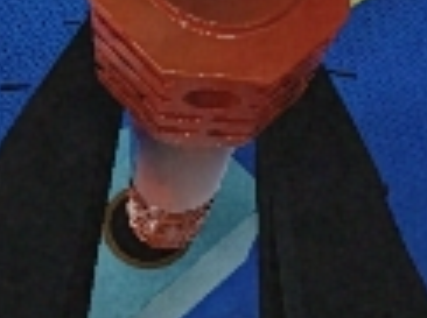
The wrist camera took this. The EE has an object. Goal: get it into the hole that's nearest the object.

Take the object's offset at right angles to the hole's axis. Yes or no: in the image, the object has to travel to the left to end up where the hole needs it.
Yes
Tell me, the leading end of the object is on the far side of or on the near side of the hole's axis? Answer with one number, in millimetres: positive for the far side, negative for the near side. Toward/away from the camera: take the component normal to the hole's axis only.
-0.1
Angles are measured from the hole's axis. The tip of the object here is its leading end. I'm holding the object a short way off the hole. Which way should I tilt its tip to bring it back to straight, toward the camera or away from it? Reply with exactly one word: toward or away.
toward
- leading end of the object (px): [166, 212]
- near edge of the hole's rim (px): [142, 260]
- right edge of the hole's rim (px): [186, 231]
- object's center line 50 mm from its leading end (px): [181, 144]
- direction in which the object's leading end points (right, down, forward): [-0.10, 0.34, 0.94]
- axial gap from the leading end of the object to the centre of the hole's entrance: 8.4 mm
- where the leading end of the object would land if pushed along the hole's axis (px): [163, 227]
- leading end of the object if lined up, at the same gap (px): [151, 209]
